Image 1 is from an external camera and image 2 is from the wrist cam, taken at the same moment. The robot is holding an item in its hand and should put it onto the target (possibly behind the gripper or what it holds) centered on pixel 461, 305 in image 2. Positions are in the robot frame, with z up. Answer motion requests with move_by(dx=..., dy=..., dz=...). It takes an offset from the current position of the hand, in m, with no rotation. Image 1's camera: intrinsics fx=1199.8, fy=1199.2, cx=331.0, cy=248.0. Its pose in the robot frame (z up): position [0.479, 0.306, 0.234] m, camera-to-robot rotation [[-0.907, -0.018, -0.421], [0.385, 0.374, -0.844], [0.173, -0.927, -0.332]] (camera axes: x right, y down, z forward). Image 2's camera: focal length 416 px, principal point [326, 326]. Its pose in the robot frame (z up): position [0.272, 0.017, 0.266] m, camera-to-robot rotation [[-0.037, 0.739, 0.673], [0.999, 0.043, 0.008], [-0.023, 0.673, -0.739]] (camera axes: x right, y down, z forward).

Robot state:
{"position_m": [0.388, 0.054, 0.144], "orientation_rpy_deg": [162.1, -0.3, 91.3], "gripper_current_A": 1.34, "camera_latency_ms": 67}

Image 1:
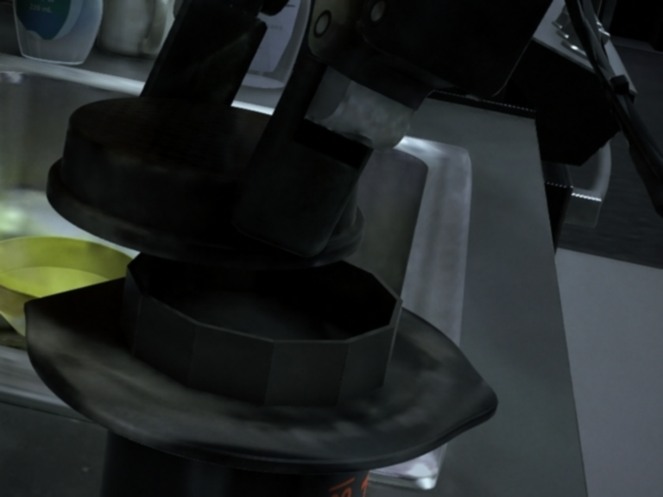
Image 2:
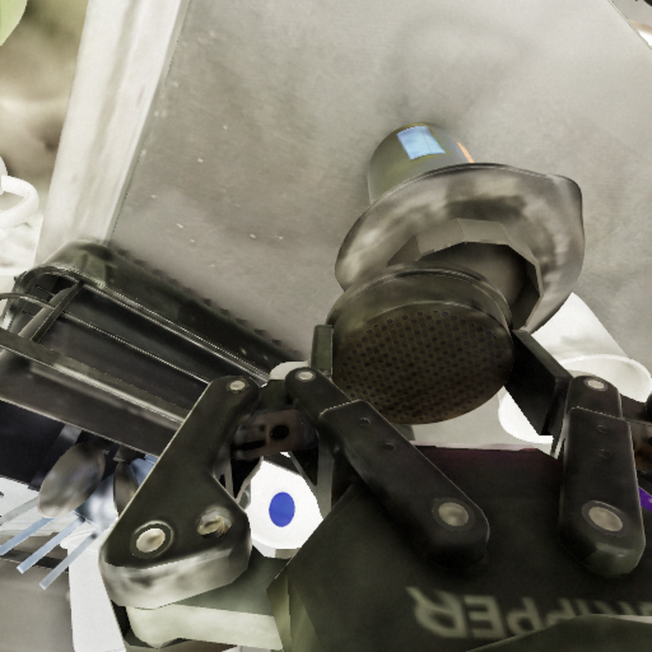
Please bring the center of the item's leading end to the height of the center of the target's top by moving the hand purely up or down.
move_by(dx=0.000, dy=0.000, dz=-0.010)
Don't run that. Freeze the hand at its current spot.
move_by(dx=0.000, dy=0.000, dz=0.000)
